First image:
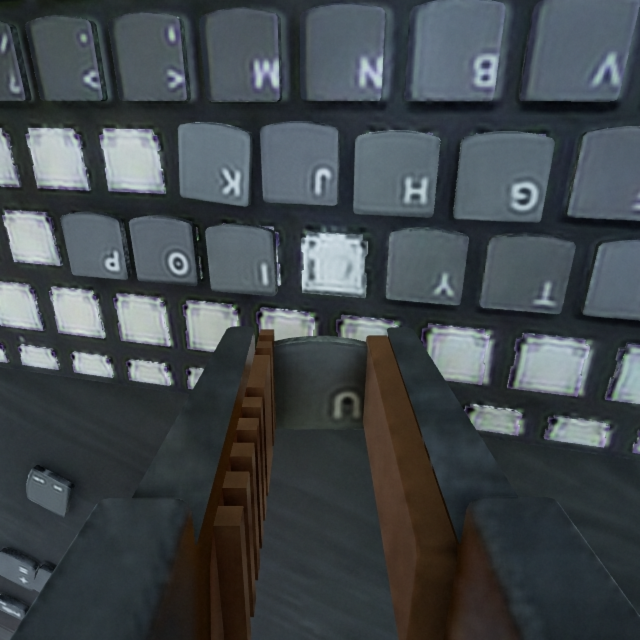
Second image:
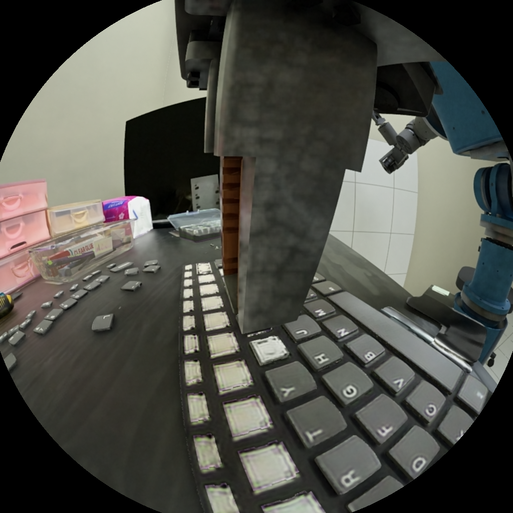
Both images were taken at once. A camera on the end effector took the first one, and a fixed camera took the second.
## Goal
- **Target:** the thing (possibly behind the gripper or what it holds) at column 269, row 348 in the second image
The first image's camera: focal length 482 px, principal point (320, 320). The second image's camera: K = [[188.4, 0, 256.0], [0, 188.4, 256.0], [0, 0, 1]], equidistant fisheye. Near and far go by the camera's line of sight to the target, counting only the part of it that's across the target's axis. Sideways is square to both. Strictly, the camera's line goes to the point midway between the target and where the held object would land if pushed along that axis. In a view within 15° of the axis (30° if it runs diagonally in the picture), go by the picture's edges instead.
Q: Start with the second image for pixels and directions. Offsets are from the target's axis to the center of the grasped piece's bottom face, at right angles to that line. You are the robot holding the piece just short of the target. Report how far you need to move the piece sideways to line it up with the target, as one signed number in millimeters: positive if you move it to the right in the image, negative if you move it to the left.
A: +5.5 mm

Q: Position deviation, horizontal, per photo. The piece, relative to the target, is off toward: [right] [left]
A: Left

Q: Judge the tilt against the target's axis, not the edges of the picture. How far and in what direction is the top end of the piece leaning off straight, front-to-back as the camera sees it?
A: 14° toward the camera

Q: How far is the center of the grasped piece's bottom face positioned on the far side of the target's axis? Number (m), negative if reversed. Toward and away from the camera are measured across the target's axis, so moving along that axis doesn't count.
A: -0.0076

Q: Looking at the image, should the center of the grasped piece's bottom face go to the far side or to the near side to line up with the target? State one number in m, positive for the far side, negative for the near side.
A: +0.0076
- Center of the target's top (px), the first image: (333, 265)
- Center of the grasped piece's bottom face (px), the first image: (319, 380)
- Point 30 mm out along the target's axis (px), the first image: (291, 323)
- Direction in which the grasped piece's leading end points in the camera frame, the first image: [-0.02, -0.41, 0.91]
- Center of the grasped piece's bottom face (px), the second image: (252, 290)
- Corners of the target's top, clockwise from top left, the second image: (249, 342), (276, 334), (290, 354), (260, 364)
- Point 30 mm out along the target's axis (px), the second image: (269, 287)
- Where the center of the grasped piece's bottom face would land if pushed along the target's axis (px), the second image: (255, 361)
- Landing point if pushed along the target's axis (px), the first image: (357, 302)

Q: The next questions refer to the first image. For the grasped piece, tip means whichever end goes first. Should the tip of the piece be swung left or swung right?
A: It should be swung right.

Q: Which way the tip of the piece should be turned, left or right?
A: It should be turned to the right.

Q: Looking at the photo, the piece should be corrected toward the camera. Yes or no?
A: Yes
